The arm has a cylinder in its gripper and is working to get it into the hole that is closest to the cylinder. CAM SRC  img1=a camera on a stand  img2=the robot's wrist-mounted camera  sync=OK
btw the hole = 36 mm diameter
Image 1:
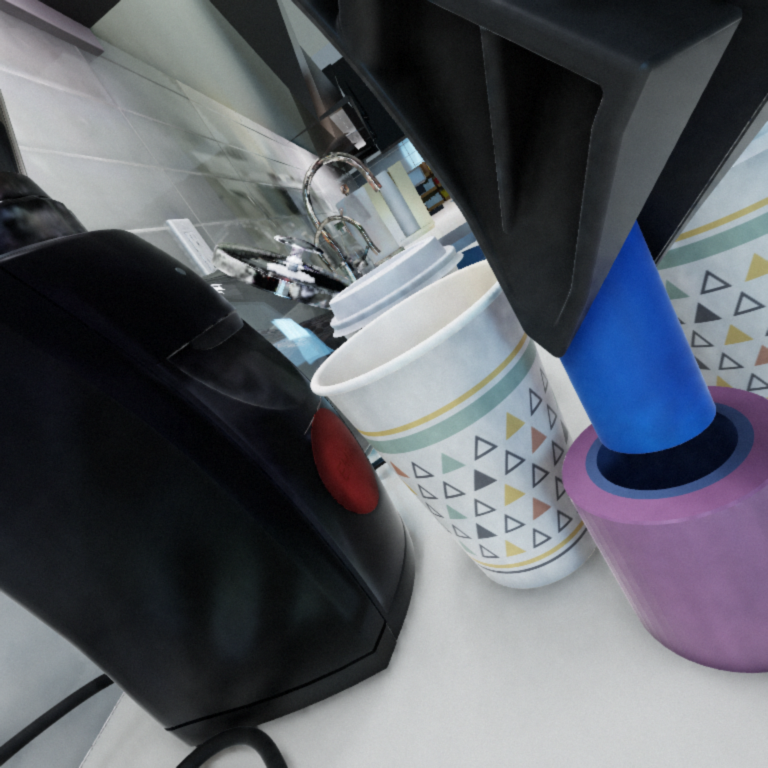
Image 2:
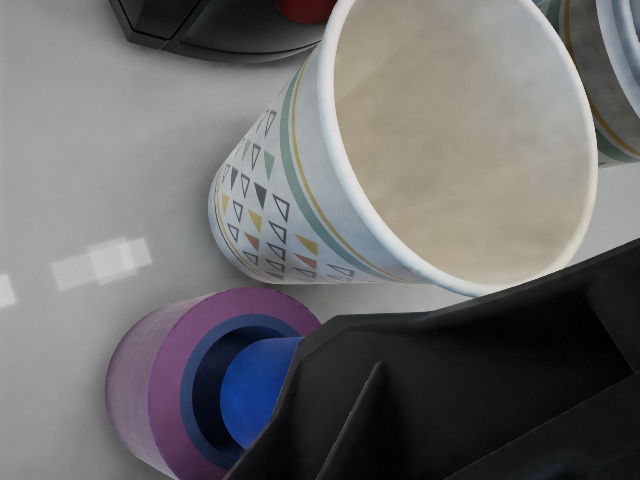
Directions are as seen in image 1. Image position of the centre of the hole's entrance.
(661, 446)
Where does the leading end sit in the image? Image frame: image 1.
(654, 422)
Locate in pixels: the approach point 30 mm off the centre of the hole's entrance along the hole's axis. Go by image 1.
(619, 359)
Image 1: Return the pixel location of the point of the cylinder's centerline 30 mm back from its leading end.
(612, 330)
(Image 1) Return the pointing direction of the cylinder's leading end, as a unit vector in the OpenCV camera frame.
[0.50, 0.84, 0.22]
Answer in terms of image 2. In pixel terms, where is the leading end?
(270, 395)
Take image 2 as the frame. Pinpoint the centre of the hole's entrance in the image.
(254, 391)
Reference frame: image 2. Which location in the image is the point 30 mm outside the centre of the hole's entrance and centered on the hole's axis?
(306, 397)
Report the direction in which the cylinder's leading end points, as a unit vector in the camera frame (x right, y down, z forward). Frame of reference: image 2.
[-0.56, 0.15, 0.81]
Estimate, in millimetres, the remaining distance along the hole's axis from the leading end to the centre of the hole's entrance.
7 mm
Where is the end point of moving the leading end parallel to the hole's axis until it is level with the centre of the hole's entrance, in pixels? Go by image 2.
(259, 393)
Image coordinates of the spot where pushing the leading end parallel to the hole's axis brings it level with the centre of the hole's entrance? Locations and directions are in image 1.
(663, 442)
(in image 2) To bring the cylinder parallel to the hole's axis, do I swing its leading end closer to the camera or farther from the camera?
farther
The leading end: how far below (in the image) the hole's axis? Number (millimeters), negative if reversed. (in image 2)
0
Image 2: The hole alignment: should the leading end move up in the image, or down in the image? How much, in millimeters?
0 mm
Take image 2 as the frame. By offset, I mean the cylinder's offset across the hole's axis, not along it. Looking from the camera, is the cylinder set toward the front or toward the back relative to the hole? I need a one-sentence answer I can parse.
It is set toward the back.
